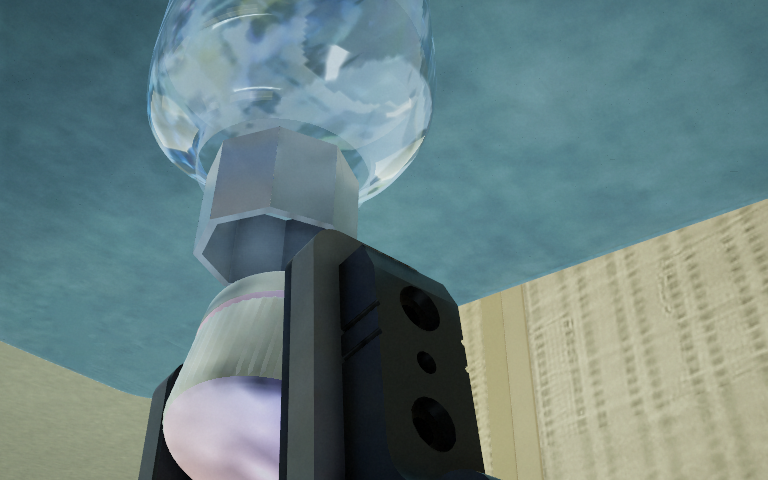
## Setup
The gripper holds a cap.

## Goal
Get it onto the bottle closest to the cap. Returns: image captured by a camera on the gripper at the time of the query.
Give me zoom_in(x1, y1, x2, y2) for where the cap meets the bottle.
zoom_in(150, 100, 530, 480)
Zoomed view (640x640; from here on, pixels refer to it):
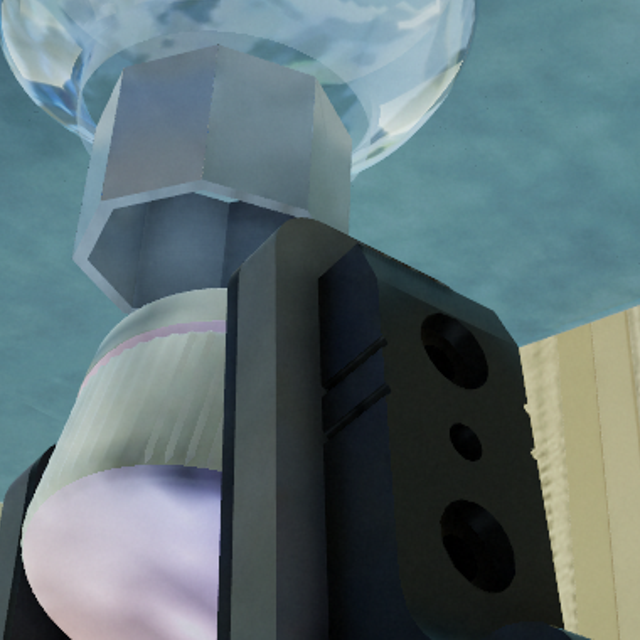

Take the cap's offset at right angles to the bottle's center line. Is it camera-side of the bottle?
No.

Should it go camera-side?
Yes.

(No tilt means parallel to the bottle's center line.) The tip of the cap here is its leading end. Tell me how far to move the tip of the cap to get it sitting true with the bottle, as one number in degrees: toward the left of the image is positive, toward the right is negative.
10°

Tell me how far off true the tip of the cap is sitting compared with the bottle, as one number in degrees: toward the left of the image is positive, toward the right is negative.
-10°

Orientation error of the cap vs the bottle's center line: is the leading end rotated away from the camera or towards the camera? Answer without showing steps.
Away

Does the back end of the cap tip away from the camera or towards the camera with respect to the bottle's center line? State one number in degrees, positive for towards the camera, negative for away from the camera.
+15

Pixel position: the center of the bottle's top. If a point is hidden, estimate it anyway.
(210, 264)

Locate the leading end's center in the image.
(260, 420)

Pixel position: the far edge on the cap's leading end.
(239, 529)

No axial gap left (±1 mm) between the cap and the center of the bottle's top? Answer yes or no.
No

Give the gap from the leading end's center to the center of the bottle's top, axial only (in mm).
16 mm

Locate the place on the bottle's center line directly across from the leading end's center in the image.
(193, 412)

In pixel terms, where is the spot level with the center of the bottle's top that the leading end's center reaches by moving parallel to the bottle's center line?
(271, 273)

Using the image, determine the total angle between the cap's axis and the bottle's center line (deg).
18°
